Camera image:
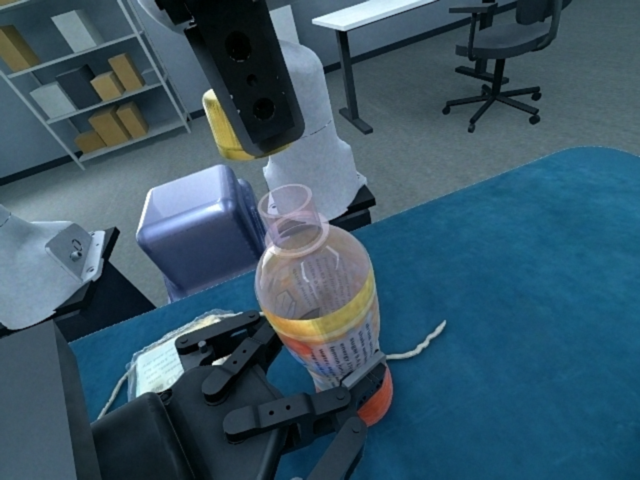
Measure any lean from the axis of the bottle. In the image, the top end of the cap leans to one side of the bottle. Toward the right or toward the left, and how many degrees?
Toward the right, 6°
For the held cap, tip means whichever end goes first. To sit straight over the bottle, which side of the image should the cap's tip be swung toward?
Right
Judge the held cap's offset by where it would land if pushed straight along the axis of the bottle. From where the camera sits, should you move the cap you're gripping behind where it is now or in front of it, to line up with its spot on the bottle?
In front
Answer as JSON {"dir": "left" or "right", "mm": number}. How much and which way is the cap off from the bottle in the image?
{"dir": "left", "mm": 1.7}
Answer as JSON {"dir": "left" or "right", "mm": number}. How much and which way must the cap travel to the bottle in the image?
{"dir": "right", "mm": 1.7}
